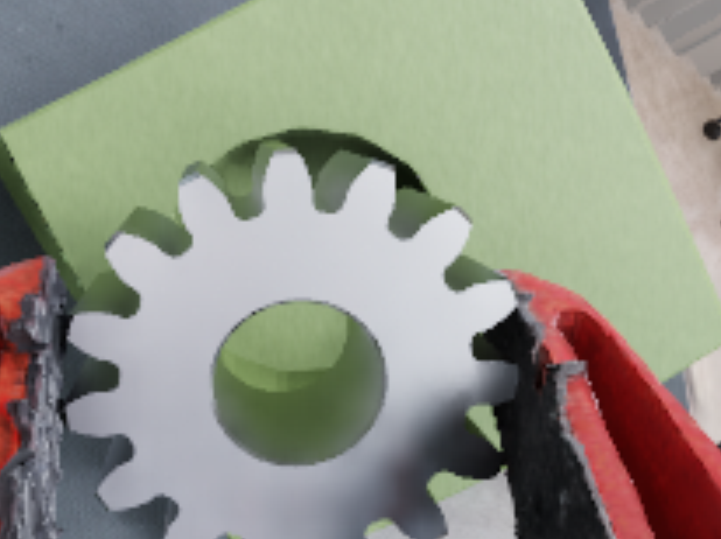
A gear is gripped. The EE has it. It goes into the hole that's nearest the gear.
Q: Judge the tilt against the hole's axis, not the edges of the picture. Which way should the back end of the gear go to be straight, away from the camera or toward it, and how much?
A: Away from the camera, 7 degrees.
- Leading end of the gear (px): [280, 327]

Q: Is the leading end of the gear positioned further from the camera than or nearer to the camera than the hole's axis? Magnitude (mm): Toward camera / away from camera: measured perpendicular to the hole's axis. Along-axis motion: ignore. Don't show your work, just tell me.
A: Nearer, 4.2 mm

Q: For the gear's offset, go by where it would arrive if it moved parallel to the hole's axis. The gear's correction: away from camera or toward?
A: Away from the camera.

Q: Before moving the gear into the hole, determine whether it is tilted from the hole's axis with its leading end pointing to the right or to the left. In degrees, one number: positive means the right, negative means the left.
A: -4

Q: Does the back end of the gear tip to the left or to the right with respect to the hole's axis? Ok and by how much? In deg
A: Right, 4°
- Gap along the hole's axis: 36.3 mm
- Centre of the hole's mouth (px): [306, 272]
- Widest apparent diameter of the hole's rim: 293 px
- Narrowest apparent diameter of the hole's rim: 276 px

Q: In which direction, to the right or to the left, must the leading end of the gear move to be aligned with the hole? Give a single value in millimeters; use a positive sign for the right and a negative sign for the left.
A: 3.7

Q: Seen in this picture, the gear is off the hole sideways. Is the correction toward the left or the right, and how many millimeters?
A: Toward the right, 3.7 mm
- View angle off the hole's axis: 16°
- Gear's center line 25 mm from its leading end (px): [298, 383]
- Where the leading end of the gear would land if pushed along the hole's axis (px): [280, 247]
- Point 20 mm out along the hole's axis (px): [310, 314]
